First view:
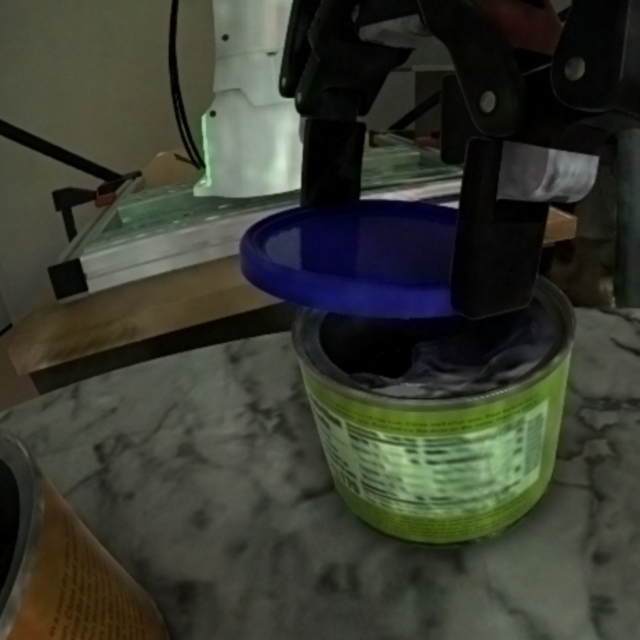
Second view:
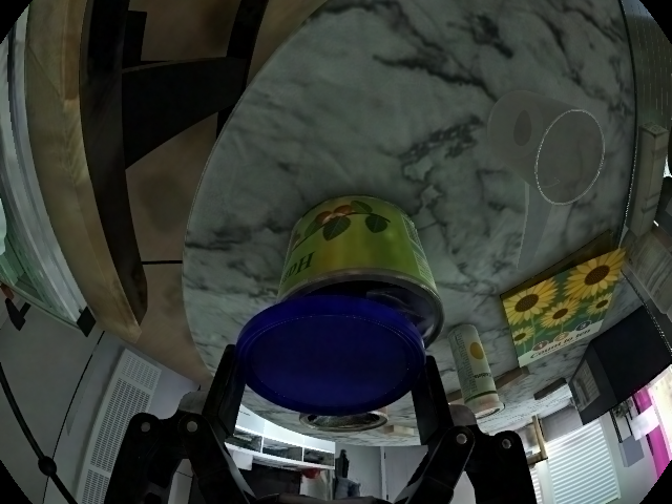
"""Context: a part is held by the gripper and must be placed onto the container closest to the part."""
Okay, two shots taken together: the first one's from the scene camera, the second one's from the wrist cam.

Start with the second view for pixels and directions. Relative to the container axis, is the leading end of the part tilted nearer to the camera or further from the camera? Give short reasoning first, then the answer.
If it were straight, the part would be seen about 63° from end-on
It's seen about 55° from end-on
Its tail end leans 63 - 55 = 8° nearer to the camera, so its leading end points further from the camera
=> further
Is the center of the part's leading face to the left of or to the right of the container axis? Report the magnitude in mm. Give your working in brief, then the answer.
Leading end at (329, 364), container at (359, 335)
Gap along the axis ≈ 13.8 mm
Pushed straight on, it lands at (330, 340)
Its miss has a component of 28.8 px to the left
Scale that way ≈ 2.08 px/mm
Offset = 28.8 / 2.08 = 13.8 mm
=> left, 13.8 mm
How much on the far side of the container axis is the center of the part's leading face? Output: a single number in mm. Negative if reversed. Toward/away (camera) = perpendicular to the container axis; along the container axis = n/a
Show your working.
The second view: leading end at (329, 364), container at (359, 335)
The first view: leading end at (389, 255), container at (433, 307)
Let g be the gap along the axis, d the offset away from the second view's camera, and s the offset to the right in the second view
s ≈ -13.9 mm
In the second view it looks 13.4 mm out along the axis: 0.84 g + 0.54 d + 0.03 s = 13.4
In the first view it looks 15.8 mm out along the axis: 0.87 g - 0.33 d - 0.37 s = 15.8
Solving: g = 13.8 mm, d = 4.1 mm
=> 4.1
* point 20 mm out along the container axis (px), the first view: (430, 243)
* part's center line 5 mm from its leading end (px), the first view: (390, 238)
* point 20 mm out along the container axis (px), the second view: (360, 372)
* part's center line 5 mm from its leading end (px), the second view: (329, 373)
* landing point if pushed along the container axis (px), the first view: (392, 296)
